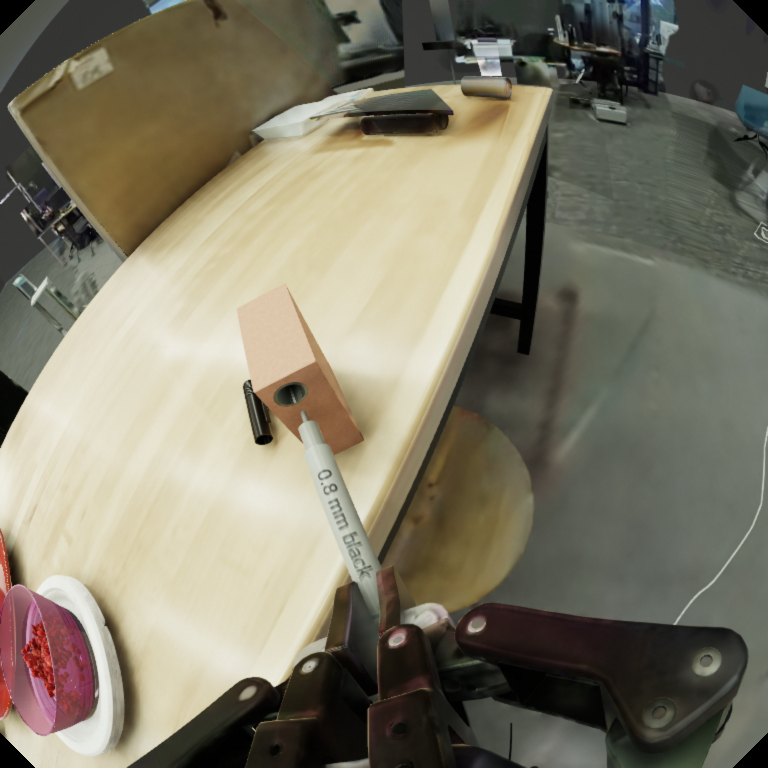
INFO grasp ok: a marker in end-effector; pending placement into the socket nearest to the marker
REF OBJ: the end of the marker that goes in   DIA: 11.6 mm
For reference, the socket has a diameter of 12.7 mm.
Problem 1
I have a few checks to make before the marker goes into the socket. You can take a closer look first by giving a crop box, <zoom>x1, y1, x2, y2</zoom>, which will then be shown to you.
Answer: <zoom>230, 360, 390, 520</zoom>
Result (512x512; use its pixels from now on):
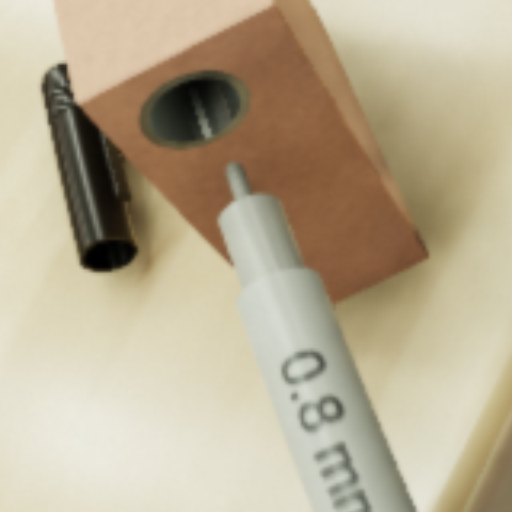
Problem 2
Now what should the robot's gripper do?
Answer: Tilt the marker's back end 4.2° toward the camera, pivoting on its leading end. Move the marker 2.5 mm left and 9.4 mm toward the camera. Then guide it straight in.
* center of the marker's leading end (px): (232, 163)
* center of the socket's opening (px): (195, 111)
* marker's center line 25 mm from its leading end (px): (289, 320)
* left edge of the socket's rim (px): (150, 126)
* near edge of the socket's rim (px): (185, 81)
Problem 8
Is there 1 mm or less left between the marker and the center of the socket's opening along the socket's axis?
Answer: no
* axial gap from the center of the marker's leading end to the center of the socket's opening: 3.2 mm
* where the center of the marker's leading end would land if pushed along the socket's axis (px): (226, 145)
